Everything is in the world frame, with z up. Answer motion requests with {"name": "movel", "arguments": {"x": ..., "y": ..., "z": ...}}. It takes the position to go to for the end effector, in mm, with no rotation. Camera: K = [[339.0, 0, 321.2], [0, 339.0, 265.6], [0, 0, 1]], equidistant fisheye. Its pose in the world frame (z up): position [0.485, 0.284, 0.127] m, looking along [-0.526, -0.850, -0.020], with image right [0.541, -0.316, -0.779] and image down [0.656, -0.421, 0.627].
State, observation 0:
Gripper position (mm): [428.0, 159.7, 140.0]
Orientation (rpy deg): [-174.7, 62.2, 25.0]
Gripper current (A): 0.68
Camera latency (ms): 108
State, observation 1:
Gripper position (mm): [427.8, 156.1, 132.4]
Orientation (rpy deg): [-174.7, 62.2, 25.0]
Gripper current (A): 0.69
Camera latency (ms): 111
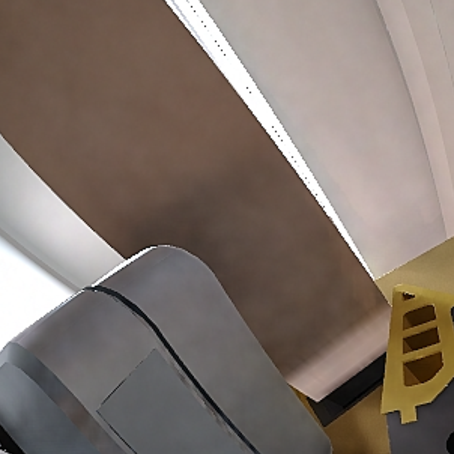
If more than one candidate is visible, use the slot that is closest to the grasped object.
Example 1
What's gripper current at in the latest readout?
0.69 A
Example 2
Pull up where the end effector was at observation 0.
[428.0, 159.7, 140.0]
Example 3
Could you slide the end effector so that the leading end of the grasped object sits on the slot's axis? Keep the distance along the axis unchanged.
{"name": "movel", "arguments": {"x": 434.2, "y": 157.3, "z": 131.4}}
